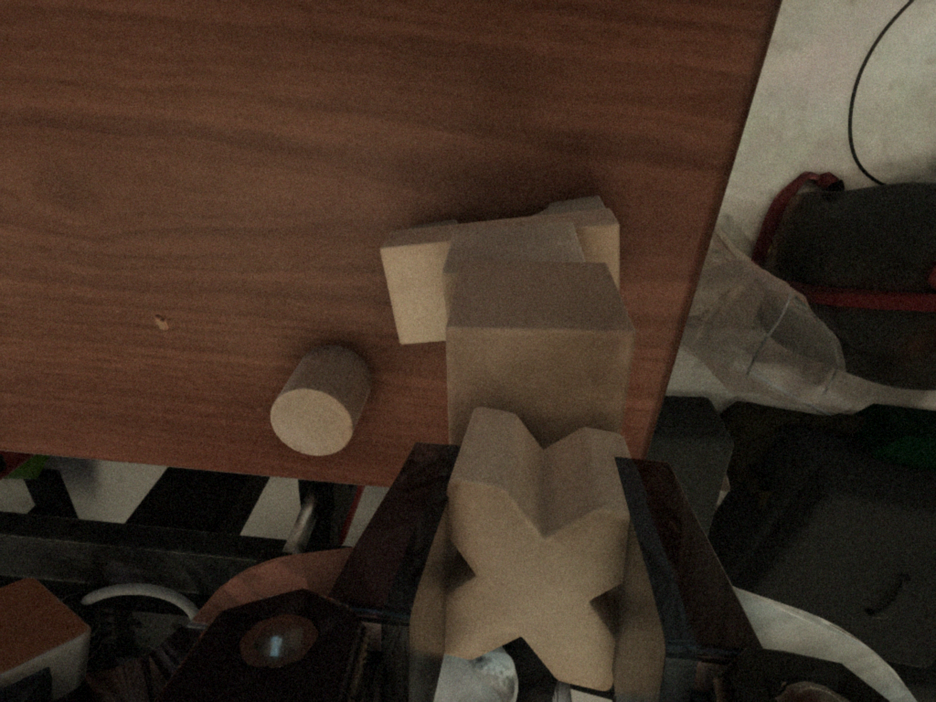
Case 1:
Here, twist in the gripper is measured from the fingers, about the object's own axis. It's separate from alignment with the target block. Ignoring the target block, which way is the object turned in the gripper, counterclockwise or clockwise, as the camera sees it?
It's turned clockwise in the gripper.
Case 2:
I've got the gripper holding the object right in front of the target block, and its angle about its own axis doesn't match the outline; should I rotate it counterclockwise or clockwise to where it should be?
Rotate it 8.1° counterclockwise.
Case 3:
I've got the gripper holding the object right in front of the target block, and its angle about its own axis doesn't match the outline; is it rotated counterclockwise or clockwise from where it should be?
It's rotated 8.1° clockwise from where it should be.
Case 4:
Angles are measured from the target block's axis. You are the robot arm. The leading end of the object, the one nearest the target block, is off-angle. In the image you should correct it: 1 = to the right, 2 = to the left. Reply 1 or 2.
2
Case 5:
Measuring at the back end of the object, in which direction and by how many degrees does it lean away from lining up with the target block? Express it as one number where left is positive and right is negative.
+2.2°
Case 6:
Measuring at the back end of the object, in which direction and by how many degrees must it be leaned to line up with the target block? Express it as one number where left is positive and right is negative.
-2.2°
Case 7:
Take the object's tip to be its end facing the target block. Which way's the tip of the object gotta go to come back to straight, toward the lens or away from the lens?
Toward
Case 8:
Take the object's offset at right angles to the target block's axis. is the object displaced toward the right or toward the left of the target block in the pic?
toward the left
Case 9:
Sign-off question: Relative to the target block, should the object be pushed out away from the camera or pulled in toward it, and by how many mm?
In toward the camera, 10 mm
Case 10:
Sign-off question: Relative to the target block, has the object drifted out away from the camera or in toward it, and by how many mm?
Out away from the camera, 10 mm
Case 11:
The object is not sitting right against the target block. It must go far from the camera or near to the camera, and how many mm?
Near to the camera, by 10 mm.
